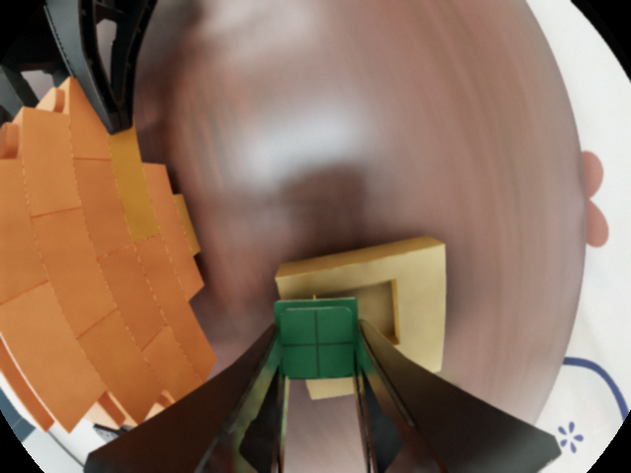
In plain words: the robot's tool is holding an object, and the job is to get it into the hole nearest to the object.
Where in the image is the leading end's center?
(317, 336)
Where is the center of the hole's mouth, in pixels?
(360, 322)
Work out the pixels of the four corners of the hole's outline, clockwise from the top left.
(313, 295), (396, 278), (400, 344), (327, 359)
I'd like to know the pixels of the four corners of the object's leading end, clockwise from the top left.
(277, 300), (353, 297), (356, 368), (282, 371)
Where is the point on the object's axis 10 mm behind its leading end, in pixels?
(317, 341)
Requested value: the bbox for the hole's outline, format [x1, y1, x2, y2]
[313, 278, 400, 359]
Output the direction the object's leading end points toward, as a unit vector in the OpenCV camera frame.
[0.02, 0.19, 0.98]
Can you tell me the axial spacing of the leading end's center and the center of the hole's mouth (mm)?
11 mm
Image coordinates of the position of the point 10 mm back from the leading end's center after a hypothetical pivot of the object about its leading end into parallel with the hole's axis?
(317, 351)
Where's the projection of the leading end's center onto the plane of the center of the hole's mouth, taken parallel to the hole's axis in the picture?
(317, 322)
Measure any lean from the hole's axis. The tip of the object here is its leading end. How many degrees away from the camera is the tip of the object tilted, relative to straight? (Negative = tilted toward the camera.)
22°
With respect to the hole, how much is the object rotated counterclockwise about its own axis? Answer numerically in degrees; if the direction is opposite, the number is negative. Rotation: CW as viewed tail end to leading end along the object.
-8
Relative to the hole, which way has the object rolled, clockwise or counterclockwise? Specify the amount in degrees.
clockwise, 8°
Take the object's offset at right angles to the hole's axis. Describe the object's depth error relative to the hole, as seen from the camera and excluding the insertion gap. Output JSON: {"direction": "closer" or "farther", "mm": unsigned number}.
{"direction": "closer", "mm": 4}
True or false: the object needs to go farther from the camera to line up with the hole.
True
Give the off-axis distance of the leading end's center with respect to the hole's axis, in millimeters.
20 mm
